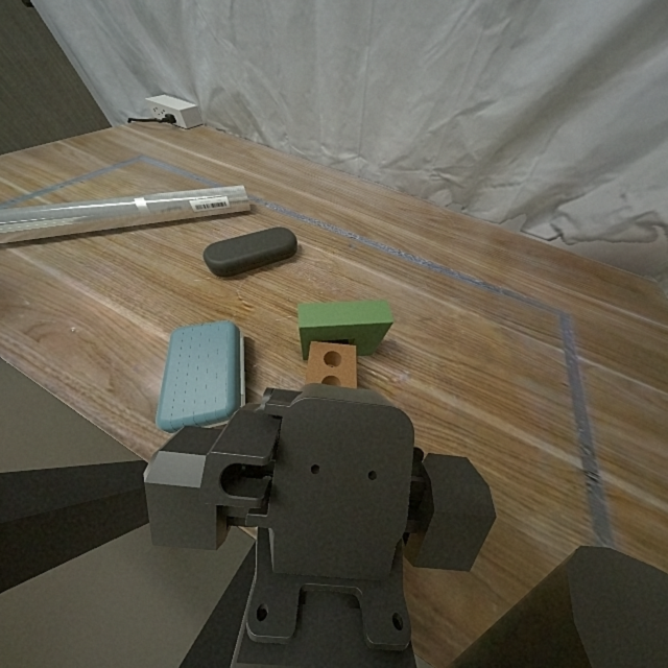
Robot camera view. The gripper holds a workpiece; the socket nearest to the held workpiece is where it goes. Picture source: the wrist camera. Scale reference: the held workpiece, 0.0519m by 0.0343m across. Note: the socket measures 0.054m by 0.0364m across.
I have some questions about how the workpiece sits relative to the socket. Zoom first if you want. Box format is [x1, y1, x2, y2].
[290, 310, 400, 420]
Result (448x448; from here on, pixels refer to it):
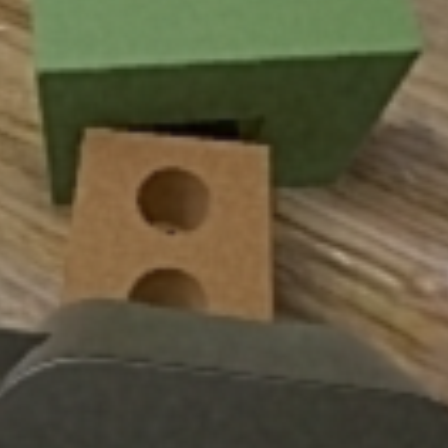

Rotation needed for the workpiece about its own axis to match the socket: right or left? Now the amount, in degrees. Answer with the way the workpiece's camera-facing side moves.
Left, 1.3 degrees

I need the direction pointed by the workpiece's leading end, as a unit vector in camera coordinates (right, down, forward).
[0.05, -0.81, 0.58]

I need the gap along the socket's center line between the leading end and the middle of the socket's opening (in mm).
8.1 mm

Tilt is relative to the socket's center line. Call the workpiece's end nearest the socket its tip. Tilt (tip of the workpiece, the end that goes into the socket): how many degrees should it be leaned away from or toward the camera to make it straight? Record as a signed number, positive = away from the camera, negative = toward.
-6.9°

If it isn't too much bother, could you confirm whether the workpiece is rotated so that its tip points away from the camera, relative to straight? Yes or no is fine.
Yes

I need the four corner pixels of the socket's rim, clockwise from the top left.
[78, 129], [265, 116], [245, 168], [81, 181]

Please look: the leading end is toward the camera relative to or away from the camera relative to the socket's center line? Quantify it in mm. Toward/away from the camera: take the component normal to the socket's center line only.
Hard to tell from this view: somewhere between 14.0 mm toward and 1.0 mm toward. I'd look again from closer, or from another side.

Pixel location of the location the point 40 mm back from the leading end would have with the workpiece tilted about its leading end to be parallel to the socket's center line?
[189, 300]

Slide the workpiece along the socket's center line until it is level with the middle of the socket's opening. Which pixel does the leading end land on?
[168, 141]

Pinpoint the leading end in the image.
[172, 166]

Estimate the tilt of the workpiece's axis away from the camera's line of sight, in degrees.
59.6 degrees

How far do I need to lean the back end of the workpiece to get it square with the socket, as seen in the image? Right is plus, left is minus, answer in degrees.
9.3°

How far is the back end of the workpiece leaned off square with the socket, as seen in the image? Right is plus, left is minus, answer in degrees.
-9.3°

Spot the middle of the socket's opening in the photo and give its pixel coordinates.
[168, 150]
